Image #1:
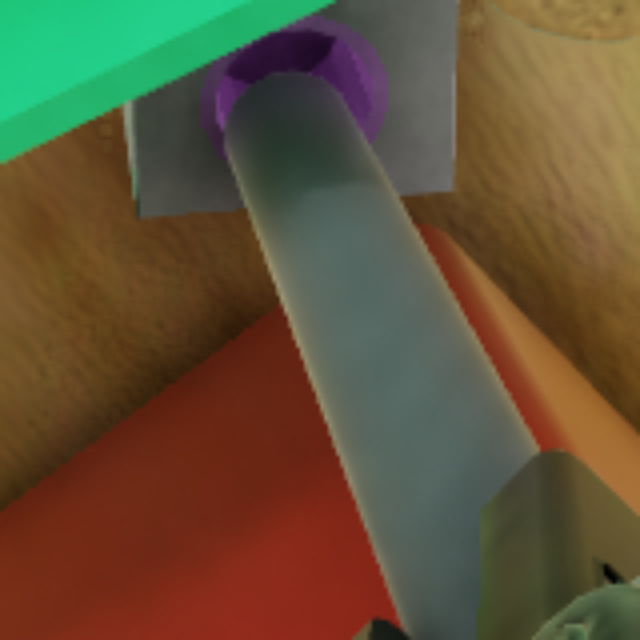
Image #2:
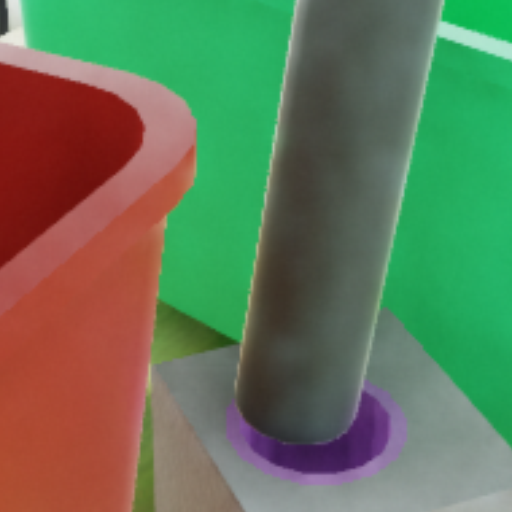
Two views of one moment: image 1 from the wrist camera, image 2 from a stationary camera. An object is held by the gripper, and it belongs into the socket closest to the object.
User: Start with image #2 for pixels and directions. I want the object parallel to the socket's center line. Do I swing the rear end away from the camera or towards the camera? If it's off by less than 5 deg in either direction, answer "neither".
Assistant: neither

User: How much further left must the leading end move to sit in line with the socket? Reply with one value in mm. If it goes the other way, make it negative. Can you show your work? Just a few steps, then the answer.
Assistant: Leading end at [293, 412], socket at [315, 423]
Gap along the axis ≈ 1.6 mm
Pushed straight in, it lands at [292, 421]
Its miss has a component of 22.5 px left
Scale that way ≈ 7.75 px/mm
Offset = 22.5 / 7.75 = 2.9 mm
Answer: -2.9
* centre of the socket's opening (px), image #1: [294, 100]
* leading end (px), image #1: [285, 126]
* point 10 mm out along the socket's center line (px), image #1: [307, 141]
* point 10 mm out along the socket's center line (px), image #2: [317, 362]
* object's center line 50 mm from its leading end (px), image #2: [356, 67]
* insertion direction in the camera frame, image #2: [0.04, 0.85, 0.53]
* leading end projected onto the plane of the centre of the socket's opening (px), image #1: [283, 119]

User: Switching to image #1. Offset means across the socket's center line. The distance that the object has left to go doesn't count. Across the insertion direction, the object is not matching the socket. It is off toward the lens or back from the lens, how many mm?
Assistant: Back from the lens, 2.1 mm.

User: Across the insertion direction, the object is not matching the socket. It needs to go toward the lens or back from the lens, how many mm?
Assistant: Toward the lens, 2.1 mm.
